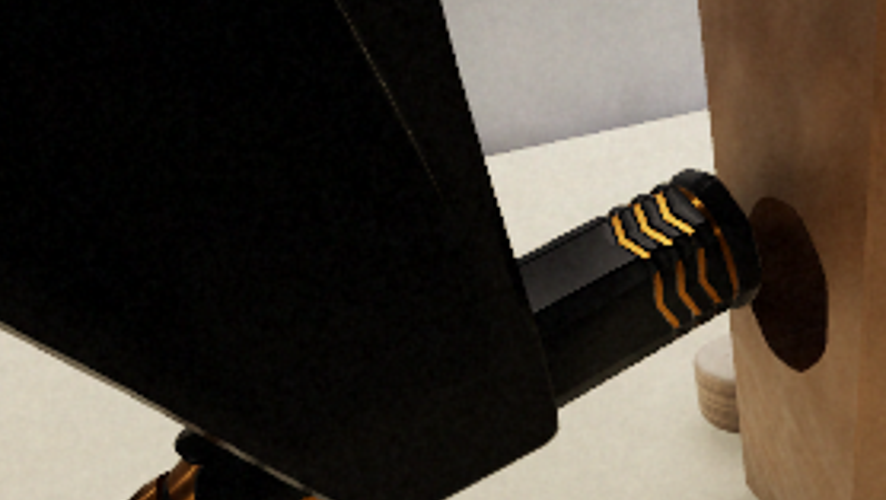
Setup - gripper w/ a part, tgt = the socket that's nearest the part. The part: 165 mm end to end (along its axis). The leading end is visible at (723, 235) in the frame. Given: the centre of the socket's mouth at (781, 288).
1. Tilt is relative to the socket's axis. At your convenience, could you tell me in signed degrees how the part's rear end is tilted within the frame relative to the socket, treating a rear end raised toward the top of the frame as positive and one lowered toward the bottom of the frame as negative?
-13°

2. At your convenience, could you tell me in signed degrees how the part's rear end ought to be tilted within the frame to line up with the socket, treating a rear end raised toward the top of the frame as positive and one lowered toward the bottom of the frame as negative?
+13°

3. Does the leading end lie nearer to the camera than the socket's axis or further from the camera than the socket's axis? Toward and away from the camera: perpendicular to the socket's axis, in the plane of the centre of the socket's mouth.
further

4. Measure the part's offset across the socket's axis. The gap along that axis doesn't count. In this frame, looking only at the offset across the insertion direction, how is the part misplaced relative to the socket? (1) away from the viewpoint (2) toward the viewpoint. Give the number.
1
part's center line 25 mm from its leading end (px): (567, 322)
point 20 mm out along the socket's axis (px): (645, 327)
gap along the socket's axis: 4.7 mm
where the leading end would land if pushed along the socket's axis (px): (753, 228)
